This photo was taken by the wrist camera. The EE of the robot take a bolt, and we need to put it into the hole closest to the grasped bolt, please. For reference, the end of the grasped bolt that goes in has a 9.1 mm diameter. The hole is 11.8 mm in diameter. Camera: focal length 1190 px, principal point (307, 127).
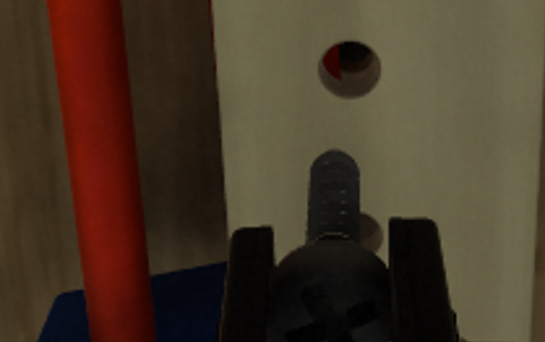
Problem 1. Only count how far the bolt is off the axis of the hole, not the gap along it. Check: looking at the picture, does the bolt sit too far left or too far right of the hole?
Too far left
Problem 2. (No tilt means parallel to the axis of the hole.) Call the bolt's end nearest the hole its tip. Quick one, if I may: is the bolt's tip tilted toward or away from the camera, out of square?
Toward
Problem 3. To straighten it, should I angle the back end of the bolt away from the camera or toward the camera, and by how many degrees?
Toward the camera, 3 degrees
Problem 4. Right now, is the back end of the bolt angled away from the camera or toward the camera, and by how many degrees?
Away from the camera, 3 degrees
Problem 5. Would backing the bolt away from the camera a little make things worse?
Yes
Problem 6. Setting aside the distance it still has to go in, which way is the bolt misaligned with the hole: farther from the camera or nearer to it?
Farther
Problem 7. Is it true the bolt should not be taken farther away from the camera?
Yes
